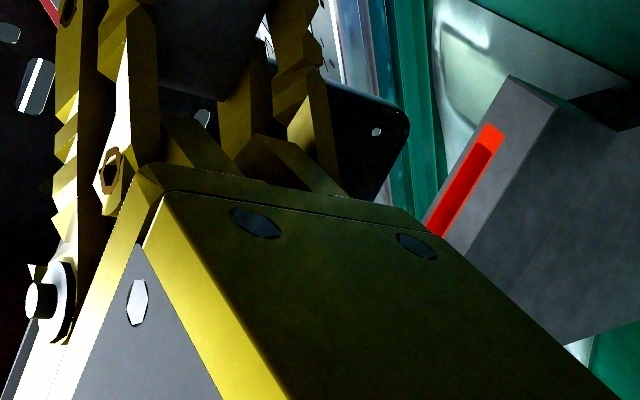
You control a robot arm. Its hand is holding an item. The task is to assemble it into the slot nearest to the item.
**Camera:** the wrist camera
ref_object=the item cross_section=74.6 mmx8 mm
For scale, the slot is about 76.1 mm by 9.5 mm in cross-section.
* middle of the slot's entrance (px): (430, 236)
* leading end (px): (362, 207)
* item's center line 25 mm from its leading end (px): (304, 193)
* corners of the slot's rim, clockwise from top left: (477, 140), (492, 153), (387, 325), (376, 309)
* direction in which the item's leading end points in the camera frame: [0.79, 0.18, 0.58]
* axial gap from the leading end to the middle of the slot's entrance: 31 mm
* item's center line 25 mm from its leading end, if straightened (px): (301, 191)
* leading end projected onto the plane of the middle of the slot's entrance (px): (428, 224)

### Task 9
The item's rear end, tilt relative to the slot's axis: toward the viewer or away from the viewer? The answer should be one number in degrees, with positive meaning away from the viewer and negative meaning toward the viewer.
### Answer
-4

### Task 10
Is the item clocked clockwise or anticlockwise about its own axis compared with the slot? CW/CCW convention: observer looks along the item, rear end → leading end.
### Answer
anticlockwise

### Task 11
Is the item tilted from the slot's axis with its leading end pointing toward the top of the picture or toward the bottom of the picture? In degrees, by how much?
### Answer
1° up

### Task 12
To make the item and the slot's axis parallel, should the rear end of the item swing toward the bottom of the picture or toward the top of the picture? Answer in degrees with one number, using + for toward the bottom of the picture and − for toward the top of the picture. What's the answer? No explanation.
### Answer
-1

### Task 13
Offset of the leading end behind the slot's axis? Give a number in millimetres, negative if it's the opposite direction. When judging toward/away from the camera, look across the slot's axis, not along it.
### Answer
3

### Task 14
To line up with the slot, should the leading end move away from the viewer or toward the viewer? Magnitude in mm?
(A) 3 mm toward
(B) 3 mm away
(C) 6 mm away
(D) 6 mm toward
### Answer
A

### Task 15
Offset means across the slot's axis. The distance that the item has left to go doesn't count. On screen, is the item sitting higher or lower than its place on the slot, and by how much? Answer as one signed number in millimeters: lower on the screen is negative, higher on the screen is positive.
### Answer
+4 mm
